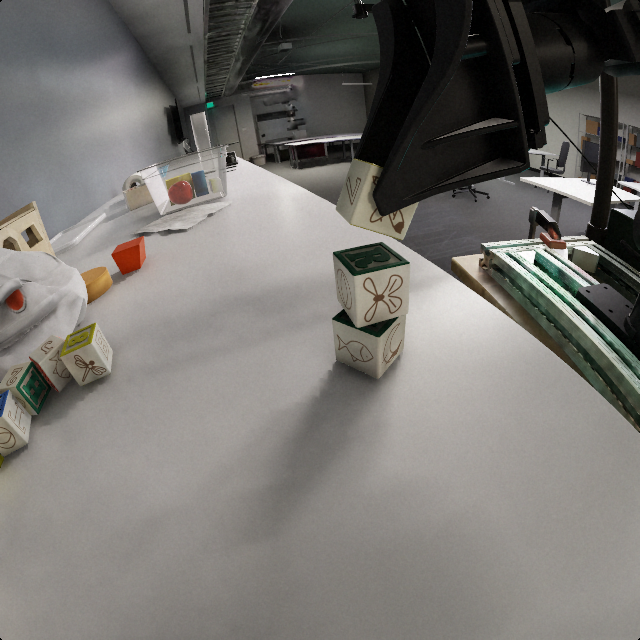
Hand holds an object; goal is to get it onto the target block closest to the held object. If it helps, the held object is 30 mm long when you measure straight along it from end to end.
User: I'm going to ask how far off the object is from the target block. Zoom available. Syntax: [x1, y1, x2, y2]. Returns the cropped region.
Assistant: [300, 180, 430, 310]
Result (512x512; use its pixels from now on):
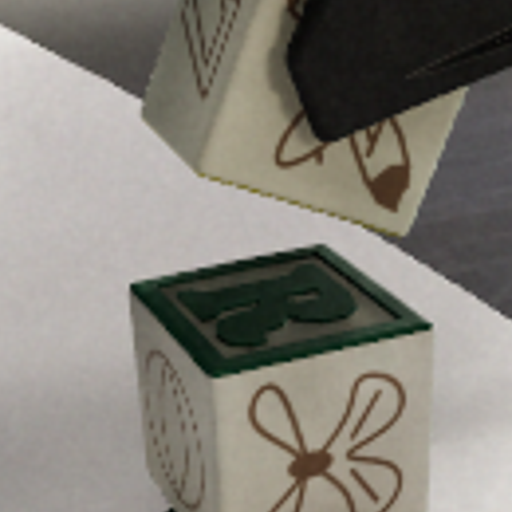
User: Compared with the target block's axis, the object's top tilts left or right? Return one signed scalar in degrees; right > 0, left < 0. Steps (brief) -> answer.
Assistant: Lower end at [266, 175]
10 mm back along its center line: [292, 105]
If it were straight, that would be at [261, 102]
The difference has a component of 30.7 px right
At about 7.8 px/mm, that's 30.7 / 7.8 = 3.9 mm
Its top leans asin(3.9 / 10) = 23° that way, so its lower end points left
So: 23
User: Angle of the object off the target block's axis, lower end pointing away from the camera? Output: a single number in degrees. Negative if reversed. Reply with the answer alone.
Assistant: -9
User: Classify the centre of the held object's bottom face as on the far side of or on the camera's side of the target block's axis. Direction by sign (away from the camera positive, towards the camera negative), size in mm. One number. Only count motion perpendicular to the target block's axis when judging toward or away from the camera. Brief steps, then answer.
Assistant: Lower end at [266, 175], target block at [275, 299]
Gap along the axis ≈ 11.8 mm
Pushed straight on, it lands at [270, 258]
Its miss has a component of 41.8 px away from the camera
Scale that way ≈ 3.08 px/mm
Offset = 41.8 / 3.08 = 13.6 mm
So: 13.6
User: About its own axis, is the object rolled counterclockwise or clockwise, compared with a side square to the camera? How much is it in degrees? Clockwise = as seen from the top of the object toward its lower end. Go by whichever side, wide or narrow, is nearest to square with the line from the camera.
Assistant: Counterclockwise, 23°
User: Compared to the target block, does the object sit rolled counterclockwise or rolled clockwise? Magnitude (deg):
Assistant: Clockwise, 6°
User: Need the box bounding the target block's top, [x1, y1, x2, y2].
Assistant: [123, 238, 441, 376]
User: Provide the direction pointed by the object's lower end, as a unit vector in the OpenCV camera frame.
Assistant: [-0.30, 0.82, 0.48]
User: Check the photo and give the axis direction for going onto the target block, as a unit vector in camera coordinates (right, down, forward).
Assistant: [0.11, 0.80, 0.58]
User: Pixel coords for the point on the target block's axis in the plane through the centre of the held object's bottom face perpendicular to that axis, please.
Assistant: [271, 211]
